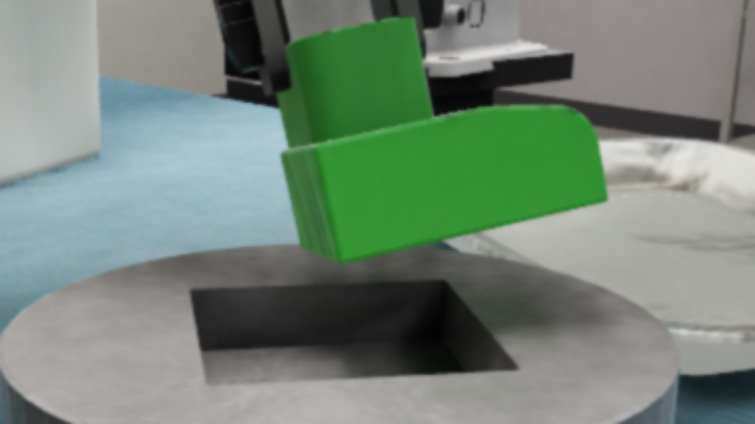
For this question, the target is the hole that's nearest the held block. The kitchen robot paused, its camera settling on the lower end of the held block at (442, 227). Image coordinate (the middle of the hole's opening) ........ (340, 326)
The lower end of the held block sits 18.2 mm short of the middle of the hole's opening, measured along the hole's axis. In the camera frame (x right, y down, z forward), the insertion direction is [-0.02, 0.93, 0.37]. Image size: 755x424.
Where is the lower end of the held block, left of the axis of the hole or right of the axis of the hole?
Right

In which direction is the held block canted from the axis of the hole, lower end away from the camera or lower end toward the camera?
Toward

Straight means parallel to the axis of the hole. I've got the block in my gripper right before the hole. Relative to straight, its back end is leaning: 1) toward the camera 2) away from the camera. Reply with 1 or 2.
2

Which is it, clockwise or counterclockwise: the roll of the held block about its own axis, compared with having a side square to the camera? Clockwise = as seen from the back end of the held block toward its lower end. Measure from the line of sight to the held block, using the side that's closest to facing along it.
Counterclockwise

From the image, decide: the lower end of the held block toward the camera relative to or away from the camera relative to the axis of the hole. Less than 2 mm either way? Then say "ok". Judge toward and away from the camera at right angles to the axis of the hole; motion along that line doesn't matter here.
Away

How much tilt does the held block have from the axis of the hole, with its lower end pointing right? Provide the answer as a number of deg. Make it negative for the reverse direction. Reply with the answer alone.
13

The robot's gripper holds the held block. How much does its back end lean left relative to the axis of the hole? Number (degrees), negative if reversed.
13

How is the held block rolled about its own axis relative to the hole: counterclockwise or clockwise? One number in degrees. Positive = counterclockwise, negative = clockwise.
1

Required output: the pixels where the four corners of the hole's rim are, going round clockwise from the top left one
(189, 289), (445, 279), (521, 370), (206, 386)

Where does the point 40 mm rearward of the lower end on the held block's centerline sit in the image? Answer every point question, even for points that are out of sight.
(409, 63)

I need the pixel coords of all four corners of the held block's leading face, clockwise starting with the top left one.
(300, 249), (523, 197), (610, 201), (339, 265)

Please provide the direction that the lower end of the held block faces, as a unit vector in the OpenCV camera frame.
[0.21, 0.95, 0.21]

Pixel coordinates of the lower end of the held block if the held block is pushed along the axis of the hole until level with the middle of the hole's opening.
(439, 298)
